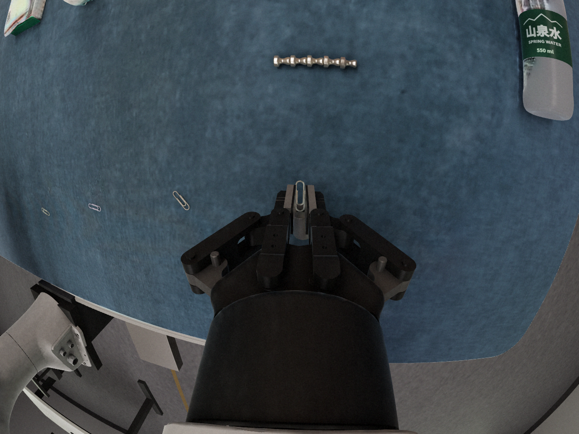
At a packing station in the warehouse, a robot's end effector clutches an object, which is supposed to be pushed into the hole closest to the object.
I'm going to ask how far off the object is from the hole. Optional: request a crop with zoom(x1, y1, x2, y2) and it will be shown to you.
zoom(250, 150, 350, 250)
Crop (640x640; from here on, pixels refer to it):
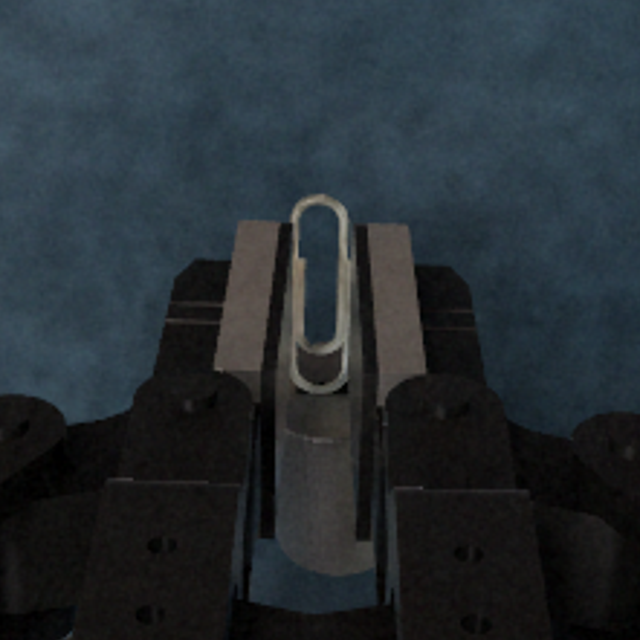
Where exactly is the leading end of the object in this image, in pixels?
[318, 392]
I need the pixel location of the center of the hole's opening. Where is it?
[331, 388]
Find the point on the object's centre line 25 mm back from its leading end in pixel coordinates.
[323, 221]
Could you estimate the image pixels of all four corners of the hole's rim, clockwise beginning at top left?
[295, 381], [367, 381], [367, 395], [294, 394]
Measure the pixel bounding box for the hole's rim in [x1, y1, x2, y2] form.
[294, 381, 367, 395]
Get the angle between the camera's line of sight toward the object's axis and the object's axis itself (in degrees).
57°
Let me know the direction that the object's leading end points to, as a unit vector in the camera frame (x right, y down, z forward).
[0.00, 0.83, 0.56]
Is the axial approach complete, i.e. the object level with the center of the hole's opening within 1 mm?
yes
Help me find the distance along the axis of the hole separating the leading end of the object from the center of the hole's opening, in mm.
0.8 mm
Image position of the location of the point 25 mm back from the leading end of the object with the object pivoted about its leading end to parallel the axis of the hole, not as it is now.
[306, 244]
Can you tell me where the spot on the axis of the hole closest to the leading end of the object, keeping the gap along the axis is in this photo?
[330, 384]
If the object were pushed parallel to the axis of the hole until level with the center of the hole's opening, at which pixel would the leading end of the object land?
[319, 396]
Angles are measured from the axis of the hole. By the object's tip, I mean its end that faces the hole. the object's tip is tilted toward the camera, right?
yes
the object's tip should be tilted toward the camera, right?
no
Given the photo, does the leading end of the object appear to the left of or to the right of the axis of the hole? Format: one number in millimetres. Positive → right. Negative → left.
-1.7
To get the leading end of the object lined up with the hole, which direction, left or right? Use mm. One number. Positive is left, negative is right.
-1.7
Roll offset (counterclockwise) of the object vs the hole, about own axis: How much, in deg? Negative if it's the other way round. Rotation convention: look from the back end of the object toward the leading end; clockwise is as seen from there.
2
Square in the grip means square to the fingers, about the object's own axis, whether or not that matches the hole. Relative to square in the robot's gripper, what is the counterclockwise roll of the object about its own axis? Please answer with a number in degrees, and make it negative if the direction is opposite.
-1
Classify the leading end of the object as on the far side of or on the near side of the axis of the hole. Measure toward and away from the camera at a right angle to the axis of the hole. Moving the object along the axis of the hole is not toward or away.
near side
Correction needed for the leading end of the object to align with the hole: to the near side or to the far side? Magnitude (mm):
far side, 1.4 mm
